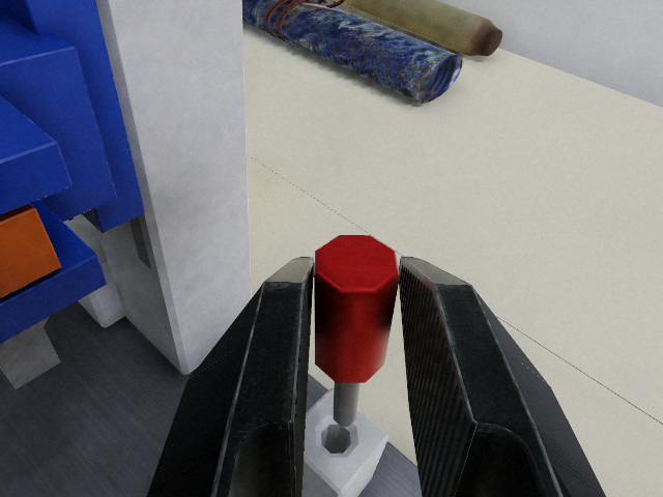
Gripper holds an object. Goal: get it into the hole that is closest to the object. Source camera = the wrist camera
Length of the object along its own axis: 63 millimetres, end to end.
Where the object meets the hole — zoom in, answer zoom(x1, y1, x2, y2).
zoom(230, 297, 430, 497)
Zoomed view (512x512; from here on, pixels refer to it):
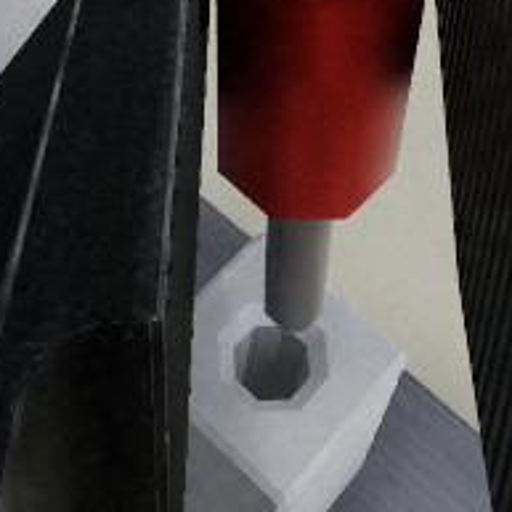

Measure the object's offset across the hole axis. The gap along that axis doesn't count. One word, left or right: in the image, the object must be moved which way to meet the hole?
left

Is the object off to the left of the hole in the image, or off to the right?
It's off to the right.

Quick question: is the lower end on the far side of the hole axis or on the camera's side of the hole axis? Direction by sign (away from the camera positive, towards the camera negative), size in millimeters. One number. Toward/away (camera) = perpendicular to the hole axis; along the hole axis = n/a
-4

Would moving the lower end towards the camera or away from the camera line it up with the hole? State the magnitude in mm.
4 mm away
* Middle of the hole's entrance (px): (273, 355)
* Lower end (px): (291, 323)
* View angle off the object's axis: 26°
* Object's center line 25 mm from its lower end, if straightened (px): (323, 200)
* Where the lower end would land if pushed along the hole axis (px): (273, 392)
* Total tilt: 5°
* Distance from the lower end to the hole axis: 4 mm
